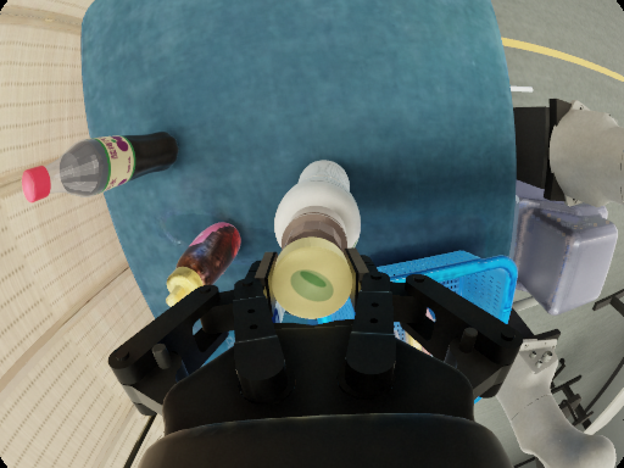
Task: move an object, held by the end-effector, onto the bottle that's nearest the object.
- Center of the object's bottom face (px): (311, 271)
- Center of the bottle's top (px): (312, 256)
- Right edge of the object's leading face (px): (346, 275)
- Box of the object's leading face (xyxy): [275, 236, 347, 302]
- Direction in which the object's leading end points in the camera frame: [-0.02, -0.27, 0.96]
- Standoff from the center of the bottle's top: 9.7 mm
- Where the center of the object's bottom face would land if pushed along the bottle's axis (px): (312, 263)
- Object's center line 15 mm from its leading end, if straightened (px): (309, 286)
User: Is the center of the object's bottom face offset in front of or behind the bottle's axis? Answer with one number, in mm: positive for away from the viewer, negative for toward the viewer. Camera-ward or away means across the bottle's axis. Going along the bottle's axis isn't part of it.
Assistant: 4.1
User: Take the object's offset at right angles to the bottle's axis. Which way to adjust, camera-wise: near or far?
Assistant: Near.
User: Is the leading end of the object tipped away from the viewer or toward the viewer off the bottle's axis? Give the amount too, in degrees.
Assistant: Away, 6.6°
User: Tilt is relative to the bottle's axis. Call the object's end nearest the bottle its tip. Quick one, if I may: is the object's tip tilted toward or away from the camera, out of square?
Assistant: Away
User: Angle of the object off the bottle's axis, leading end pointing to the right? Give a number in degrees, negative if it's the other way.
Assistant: -4.8
